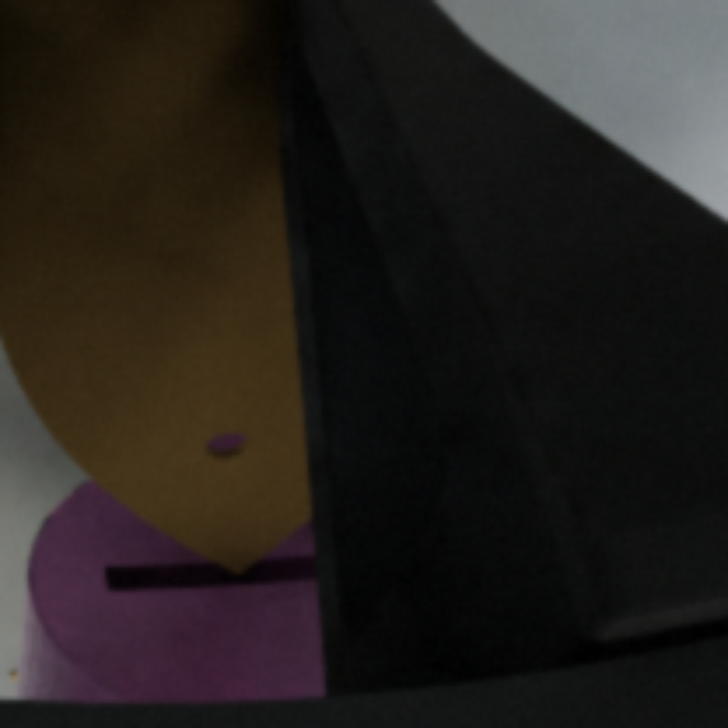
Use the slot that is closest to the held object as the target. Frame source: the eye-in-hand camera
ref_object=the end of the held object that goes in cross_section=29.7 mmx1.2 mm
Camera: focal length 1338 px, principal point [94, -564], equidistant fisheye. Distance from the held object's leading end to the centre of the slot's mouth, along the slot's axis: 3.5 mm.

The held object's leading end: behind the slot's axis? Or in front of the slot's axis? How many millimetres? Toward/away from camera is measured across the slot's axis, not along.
2.9 mm in front
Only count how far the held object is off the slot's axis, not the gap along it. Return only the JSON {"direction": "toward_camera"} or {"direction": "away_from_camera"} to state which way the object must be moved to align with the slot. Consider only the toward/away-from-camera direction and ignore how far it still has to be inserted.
{"direction": "away_from_camera"}
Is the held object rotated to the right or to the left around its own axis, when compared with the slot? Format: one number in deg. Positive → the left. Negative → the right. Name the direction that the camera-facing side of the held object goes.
-0.7
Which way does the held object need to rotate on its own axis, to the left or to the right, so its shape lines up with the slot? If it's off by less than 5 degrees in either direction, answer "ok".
ok
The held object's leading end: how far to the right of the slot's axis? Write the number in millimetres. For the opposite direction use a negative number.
-0.1
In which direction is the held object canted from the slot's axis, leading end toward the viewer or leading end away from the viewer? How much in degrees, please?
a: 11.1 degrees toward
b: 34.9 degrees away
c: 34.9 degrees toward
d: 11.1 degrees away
d
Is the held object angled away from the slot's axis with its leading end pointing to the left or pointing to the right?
right
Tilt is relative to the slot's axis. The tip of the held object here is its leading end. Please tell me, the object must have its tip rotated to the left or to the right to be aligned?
To the left.
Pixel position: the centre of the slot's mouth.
[237, 573]
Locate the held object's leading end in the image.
[236, 571]
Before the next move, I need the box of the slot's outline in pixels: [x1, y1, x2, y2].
[104, 550, 367, 590]
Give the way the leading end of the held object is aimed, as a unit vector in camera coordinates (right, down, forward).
[0.00, 0.98, 0.18]
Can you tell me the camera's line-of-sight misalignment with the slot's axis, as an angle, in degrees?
42.2
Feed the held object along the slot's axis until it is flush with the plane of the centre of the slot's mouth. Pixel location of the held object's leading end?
[232, 587]
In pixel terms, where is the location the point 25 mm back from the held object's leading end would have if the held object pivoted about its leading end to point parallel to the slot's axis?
[266, 437]
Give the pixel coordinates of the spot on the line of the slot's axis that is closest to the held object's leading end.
[241, 556]
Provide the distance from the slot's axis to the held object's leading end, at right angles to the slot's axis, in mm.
2.9
